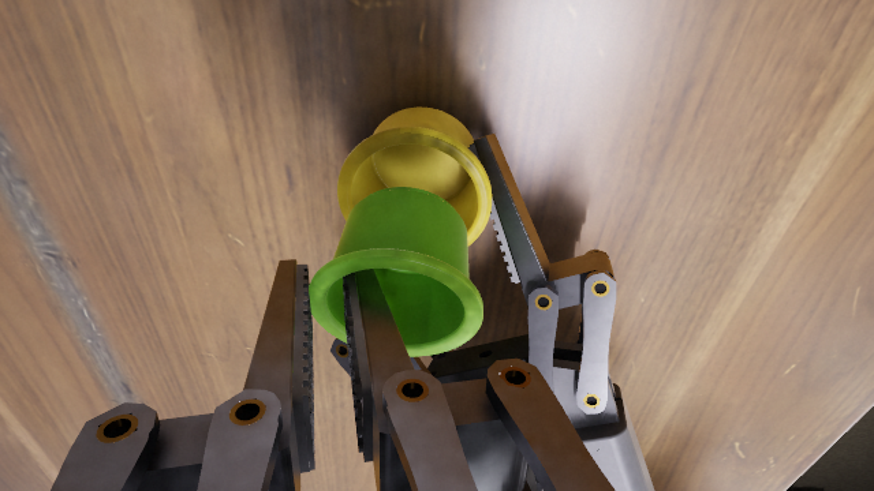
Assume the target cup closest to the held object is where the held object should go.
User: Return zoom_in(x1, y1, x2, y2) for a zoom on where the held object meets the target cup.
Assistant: zoom_in(230, 80, 510, 360)
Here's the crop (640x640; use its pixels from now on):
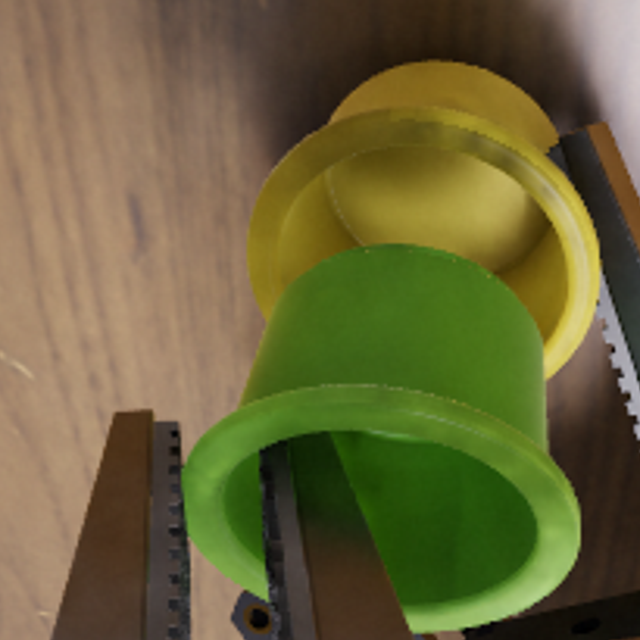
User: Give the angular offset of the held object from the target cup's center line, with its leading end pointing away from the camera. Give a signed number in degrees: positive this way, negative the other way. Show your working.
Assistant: Leading end at x=408, y=336
30 mm back along its center line: x=382, y=506
If it were straight, that would be at x=381, y=477
The difference has a component of 31.1 px farther from the camera
At about 5.71 px/mm, that's 31.1 / 5.71 = 5.4 mm
Its tail end leans asin(5.4 / 30) = 10° that way, so its leading end points closer to the camera
=> -10
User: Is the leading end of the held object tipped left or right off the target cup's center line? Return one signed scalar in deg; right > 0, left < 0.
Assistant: -2
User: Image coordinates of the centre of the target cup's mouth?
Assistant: x=420, y=280
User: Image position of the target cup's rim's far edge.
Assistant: x=398, y=392
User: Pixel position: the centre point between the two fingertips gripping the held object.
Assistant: x=223, y=496
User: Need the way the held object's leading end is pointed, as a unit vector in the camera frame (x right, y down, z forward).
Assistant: [0.07, -0.75, 0.66]
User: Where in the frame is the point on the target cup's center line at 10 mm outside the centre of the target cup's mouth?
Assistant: x=413, y=317
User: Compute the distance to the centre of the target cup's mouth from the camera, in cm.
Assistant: 18.0 cm
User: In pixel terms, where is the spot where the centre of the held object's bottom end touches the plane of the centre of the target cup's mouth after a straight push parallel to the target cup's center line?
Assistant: x=418, y=282
